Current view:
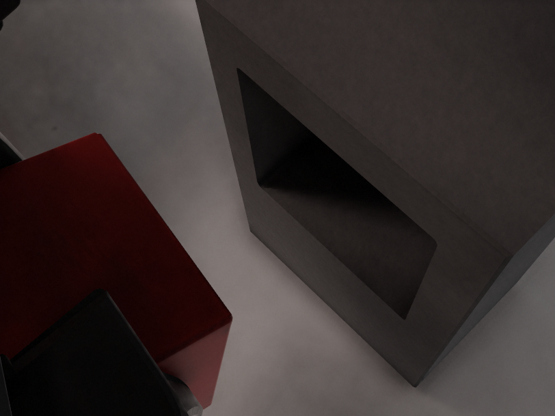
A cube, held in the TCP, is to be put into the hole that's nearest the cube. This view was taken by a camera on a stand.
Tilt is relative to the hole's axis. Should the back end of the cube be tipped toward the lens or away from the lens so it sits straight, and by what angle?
Away from the lens, 12°

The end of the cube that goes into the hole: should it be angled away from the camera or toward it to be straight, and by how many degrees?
Toward the camera, 12°

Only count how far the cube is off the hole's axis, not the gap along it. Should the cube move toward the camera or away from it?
toward

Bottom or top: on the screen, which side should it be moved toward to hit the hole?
bottom

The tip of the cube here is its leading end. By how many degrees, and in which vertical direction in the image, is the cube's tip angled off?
13° down

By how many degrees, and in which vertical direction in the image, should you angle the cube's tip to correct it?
13° up
